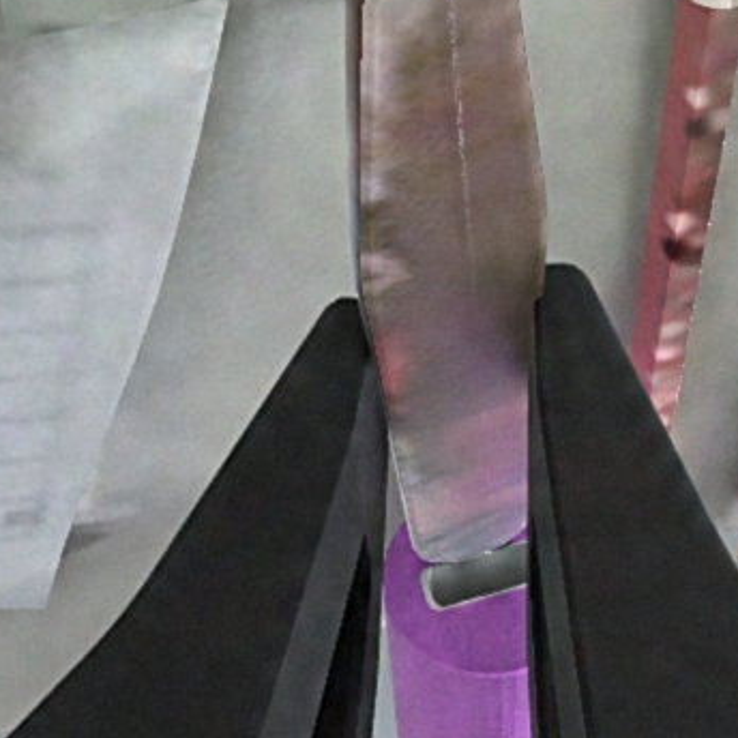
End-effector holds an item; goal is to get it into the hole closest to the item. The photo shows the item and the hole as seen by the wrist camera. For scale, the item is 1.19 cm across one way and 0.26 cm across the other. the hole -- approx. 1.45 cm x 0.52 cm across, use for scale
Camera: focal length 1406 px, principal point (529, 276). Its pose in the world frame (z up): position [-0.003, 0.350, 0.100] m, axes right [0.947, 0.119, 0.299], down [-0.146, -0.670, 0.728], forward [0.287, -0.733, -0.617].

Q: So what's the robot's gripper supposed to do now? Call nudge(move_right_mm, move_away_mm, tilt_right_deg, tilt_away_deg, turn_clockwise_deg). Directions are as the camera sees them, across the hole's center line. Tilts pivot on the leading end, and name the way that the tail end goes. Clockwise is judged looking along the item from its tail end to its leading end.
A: nudge(2.1, 4.1, 0, 18, 0)
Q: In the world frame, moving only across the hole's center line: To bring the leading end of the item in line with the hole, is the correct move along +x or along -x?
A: +x
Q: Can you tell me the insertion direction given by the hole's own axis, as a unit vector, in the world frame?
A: [0.09, -1.00, 0.00]
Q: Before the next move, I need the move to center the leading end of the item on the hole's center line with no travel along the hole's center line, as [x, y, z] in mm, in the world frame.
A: [3.2, 0.3, -3.3]
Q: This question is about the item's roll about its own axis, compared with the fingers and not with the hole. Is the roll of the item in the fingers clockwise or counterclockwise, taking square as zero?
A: counterclockwise
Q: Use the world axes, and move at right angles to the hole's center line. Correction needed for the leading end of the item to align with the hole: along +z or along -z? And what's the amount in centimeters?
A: 0.33 cm -z
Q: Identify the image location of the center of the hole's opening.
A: (490, 572)
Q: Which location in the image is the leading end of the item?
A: (471, 546)
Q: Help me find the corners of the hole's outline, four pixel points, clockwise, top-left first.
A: (423, 570), (543, 537), (557, 574), (436, 609)
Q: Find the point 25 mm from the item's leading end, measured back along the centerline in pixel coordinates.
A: (467, 489)
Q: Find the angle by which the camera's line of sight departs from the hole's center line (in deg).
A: 29
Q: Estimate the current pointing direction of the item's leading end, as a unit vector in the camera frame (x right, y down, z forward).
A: [-0.02, 0.38, 0.92]
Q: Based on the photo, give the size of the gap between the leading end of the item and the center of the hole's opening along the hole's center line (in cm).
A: 1.29
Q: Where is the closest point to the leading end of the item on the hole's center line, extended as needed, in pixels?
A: (491, 513)
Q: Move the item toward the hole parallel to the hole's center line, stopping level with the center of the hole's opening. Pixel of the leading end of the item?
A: (472, 605)
